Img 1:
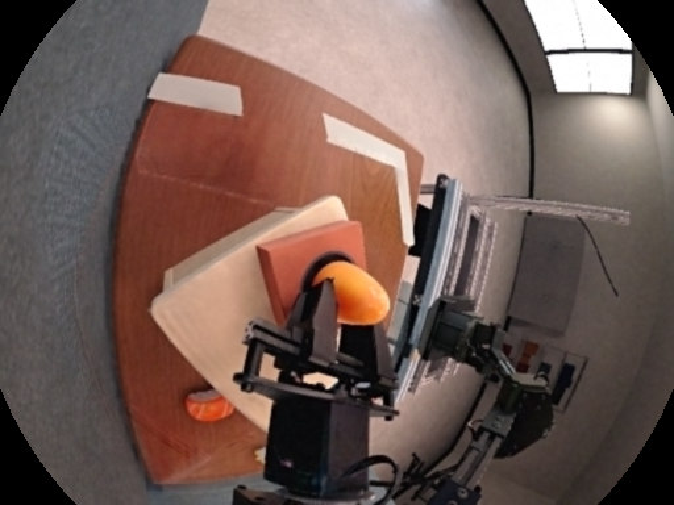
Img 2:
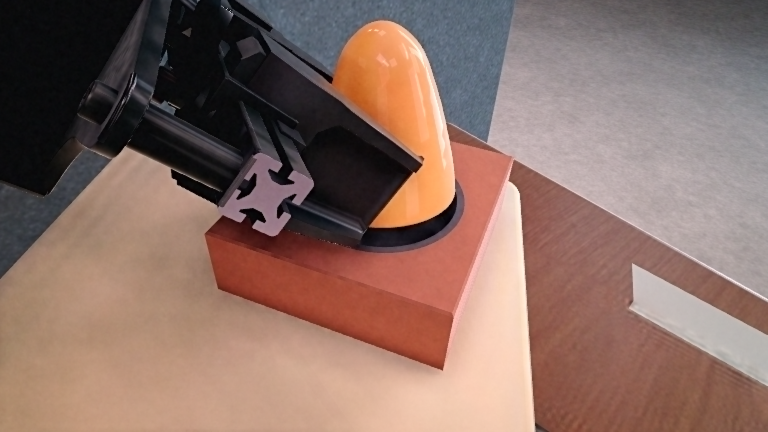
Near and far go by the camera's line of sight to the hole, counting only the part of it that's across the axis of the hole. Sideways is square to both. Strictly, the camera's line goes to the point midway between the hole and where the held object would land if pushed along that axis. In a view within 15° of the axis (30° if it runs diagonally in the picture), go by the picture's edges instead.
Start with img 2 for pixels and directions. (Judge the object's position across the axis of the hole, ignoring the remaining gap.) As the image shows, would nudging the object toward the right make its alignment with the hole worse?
Yes
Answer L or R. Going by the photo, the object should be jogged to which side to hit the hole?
L
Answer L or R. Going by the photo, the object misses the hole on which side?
R
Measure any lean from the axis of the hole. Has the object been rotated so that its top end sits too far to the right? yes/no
no
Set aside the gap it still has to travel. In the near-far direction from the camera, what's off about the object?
It's too near the camera.
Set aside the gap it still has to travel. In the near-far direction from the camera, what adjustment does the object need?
Move it farther from the camera.
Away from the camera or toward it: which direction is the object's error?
Toward the camera.
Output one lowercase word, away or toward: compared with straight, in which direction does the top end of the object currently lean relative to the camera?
away
